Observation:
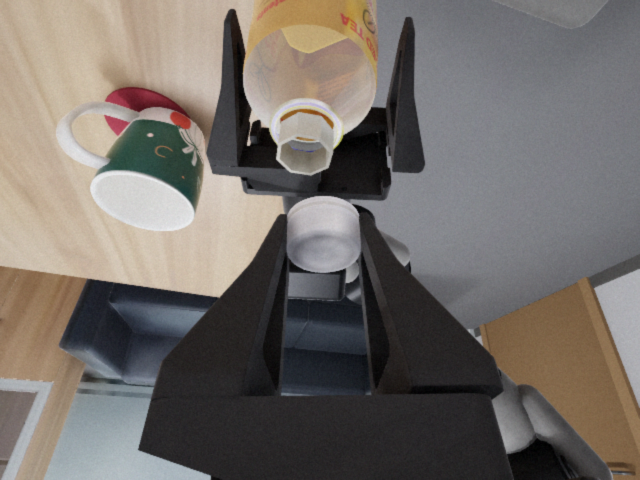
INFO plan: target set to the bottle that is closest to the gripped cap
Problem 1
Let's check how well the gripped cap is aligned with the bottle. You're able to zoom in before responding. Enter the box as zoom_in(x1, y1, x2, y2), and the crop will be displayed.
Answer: zoom_in(210, 120, 420, 330)
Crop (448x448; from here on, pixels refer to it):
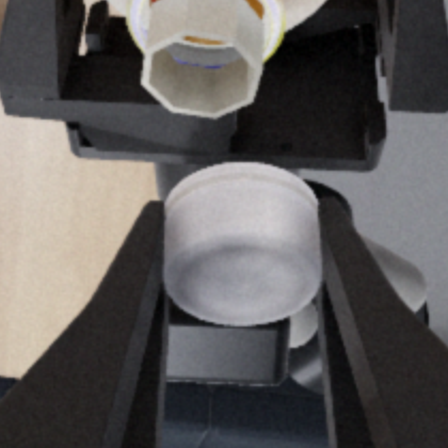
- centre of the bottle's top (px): [201, 76]
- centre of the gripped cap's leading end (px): [241, 217]
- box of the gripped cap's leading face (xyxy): [162, 162, 319, 264]
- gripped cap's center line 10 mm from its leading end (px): [242, 258]
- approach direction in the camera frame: [0.04, -0.85, 0.52]
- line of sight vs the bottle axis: 45.9°
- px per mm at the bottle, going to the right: 5.2
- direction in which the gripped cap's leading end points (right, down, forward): [-0.01, -0.79, 0.61]
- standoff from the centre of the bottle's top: 23.3 mm
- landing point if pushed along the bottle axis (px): [245, 124]
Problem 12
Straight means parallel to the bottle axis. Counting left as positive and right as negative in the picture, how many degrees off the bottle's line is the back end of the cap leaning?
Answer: -2.5°
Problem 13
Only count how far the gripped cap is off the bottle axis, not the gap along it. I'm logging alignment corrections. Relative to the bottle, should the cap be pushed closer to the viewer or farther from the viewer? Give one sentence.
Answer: It should be pushed closer to the viewer.
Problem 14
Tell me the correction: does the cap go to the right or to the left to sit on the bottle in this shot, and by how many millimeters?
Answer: To the left, 9.4 millimeters
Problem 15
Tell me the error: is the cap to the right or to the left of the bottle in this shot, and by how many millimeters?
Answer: To the right, 9.4 millimeters
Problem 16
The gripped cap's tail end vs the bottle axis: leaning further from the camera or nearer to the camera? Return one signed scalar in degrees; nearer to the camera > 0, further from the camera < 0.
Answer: 6.7
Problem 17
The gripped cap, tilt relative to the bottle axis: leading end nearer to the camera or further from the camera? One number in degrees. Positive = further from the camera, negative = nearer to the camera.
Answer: 6.7
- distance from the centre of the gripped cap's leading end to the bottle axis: 15.8 mm
